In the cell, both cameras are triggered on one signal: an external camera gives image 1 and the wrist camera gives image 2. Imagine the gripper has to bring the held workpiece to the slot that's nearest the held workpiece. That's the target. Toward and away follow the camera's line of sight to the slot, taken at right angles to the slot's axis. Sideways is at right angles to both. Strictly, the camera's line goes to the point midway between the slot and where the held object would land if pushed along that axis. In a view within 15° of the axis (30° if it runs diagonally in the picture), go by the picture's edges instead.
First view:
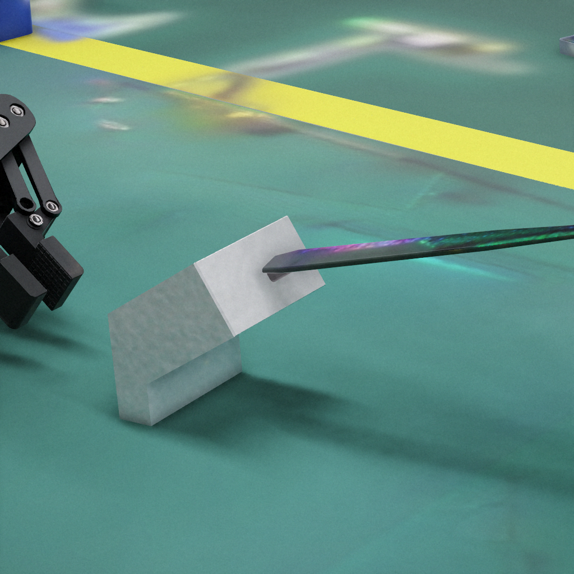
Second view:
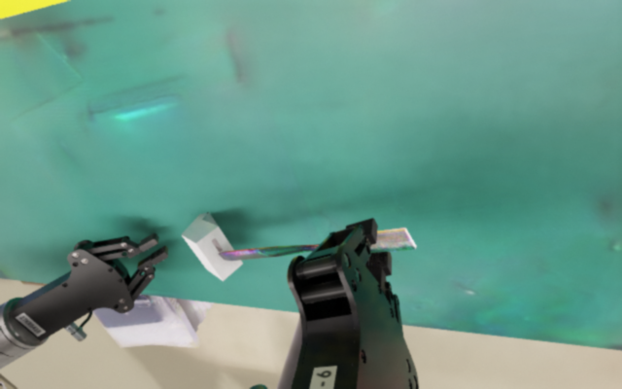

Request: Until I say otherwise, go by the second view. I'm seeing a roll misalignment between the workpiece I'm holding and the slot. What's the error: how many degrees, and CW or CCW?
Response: 10° CCW
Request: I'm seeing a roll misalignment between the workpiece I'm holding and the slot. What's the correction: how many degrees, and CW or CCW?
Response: 10° CW
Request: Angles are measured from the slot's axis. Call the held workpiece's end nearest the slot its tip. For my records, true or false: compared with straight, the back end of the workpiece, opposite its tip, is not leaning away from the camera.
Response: False
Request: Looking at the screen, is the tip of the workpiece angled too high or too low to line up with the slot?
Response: Too low
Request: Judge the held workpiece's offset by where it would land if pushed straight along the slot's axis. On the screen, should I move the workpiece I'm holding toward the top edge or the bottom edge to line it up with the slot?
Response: top
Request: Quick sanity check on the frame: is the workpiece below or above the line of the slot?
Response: Below
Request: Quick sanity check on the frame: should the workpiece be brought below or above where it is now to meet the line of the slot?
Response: Above
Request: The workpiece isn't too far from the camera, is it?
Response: Yes, it is.
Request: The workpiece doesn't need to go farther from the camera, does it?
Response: No, it doesn't.
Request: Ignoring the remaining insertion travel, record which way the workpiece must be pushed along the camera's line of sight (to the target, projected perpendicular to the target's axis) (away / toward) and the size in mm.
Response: Toward, 8 mm
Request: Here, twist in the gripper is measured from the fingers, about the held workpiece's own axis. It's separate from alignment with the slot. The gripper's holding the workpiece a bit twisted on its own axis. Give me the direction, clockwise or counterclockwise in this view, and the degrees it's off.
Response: Counterclockwise, 10°
